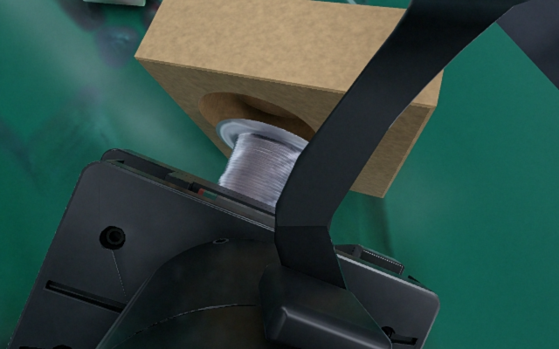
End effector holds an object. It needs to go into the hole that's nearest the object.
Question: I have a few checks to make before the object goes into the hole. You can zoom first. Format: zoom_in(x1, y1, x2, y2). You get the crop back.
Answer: zoom_in(150, 0, 410, 260)
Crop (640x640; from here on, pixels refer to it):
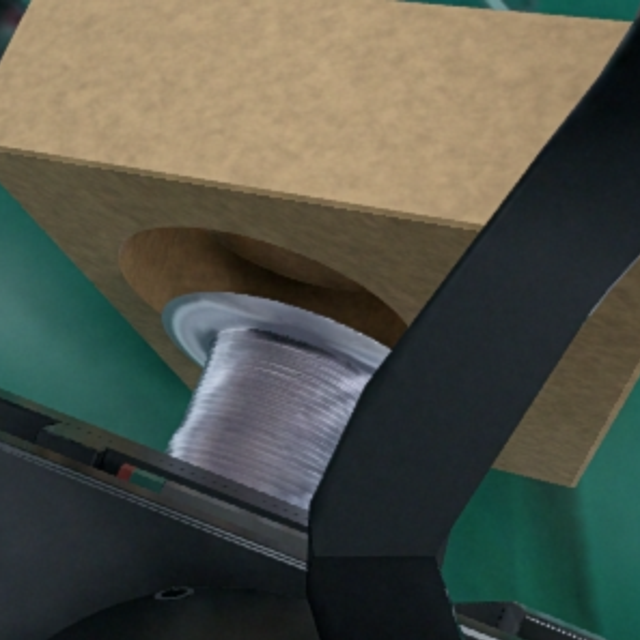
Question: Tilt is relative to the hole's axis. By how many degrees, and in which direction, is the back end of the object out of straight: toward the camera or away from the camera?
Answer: 2°, toward the camera
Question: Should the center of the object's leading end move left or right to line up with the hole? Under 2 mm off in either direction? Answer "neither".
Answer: left
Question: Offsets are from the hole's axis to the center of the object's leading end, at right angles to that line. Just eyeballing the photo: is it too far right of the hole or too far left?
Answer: It's too far right.
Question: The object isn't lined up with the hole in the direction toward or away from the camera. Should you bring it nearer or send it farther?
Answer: Nearer
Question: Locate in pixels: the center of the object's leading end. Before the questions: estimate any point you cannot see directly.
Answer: [302, 369]
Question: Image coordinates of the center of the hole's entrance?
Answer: [266, 315]
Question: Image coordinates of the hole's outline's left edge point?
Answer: [117, 262]
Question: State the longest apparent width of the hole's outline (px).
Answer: 315 px
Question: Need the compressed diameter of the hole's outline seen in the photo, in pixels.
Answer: 115 px
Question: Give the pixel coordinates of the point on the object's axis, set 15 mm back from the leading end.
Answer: [278, 428]
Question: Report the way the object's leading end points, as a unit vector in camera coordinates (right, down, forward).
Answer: [0.34, -0.90, 0.28]
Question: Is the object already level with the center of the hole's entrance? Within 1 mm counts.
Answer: no
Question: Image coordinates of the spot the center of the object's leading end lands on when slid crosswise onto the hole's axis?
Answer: [256, 343]
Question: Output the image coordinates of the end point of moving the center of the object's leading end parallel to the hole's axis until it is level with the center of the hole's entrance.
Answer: [311, 342]
